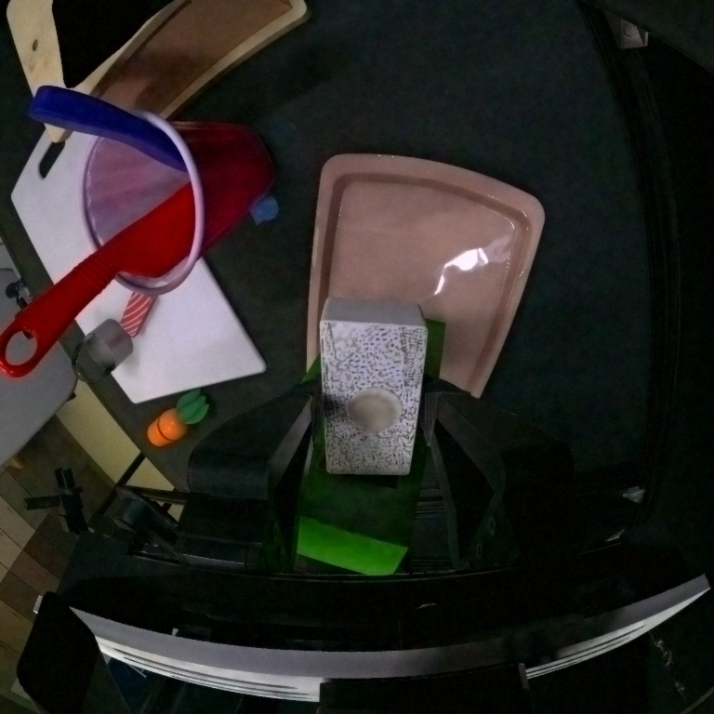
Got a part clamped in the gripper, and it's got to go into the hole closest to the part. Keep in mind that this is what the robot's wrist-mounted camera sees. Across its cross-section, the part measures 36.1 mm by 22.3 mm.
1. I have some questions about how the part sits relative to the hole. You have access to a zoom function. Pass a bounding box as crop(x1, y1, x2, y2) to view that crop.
crop(260, 280, 560, 580)
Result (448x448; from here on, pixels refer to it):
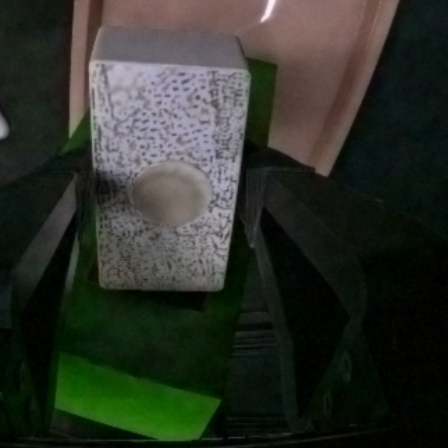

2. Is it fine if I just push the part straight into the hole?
No. Tilt the part's rear end 6 degrees right and 7 degrees toward the camera, pivoting on its leading end. Turn it 13 degrees clockwise, as seen from its rear end. Move the part 1.8 mm left. Then slide it straight in.

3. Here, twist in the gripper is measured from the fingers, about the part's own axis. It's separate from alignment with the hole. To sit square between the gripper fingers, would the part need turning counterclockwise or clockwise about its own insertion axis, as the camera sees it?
Counterclockwise

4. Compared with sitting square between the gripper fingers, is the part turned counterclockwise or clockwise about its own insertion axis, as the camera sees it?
Clockwise

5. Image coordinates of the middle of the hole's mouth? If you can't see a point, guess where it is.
(154, 269)

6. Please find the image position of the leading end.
(161, 265)

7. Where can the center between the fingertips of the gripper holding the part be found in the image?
(163, 147)

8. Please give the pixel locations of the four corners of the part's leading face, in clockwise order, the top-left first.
(105, 239), (217, 242), (222, 291), (99, 289)

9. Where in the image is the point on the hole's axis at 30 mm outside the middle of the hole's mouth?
(167, 204)

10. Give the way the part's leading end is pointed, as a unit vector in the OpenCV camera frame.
[-0.01, 0.86, 0.50]

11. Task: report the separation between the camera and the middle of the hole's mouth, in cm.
17.2 cm

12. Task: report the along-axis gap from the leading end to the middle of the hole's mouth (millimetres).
2.9 mm

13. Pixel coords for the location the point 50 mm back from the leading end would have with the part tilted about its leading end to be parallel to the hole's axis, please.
(186, 142)

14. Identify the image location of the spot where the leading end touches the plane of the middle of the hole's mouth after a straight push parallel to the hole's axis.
(160, 270)
